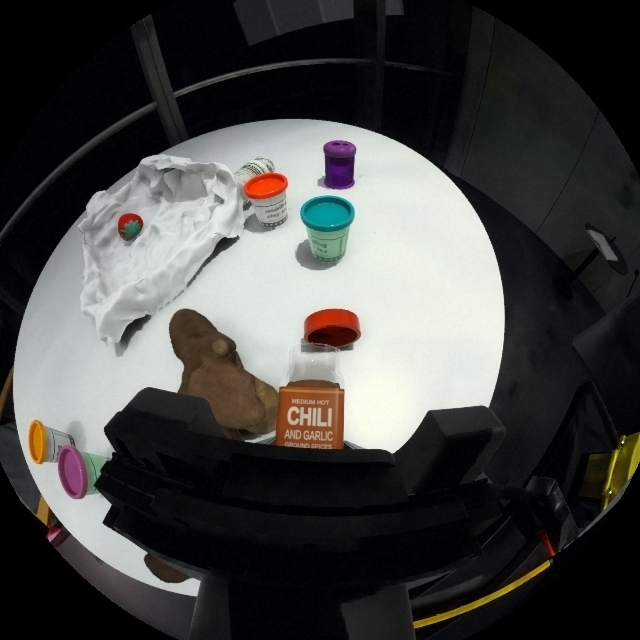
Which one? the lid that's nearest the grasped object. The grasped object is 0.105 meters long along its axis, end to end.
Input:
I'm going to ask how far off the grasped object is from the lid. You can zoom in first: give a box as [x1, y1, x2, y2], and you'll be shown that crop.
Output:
[240, 290, 420, 470]
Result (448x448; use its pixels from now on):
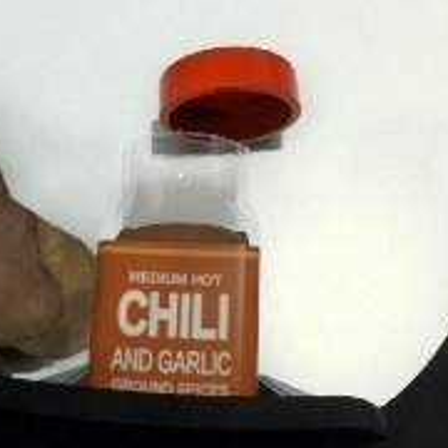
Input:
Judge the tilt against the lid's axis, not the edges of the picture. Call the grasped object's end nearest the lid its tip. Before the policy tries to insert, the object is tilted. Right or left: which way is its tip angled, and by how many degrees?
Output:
Right, 4.7 degrees
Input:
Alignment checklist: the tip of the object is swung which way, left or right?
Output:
right
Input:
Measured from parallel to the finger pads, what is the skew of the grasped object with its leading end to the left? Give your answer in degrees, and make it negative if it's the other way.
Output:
+0.4
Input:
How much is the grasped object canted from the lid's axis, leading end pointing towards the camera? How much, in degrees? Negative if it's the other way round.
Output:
+0.3
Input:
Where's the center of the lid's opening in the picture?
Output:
(230, 118)
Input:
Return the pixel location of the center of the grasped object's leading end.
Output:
(186, 154)
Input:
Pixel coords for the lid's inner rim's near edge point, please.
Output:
(231, 90)
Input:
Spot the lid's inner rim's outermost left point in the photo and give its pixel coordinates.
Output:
(167, 121)
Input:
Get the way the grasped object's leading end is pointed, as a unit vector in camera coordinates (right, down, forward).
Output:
[0.04, -0.89, 0.46]
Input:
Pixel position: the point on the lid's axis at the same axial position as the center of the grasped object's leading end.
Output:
(232, 153)
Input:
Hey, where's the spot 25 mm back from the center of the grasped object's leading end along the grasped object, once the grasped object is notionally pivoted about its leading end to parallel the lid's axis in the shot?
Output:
(189, 236)
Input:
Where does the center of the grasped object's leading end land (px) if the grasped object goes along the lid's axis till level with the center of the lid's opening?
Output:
(185, 119)
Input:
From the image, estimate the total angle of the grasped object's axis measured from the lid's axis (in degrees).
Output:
4.7°
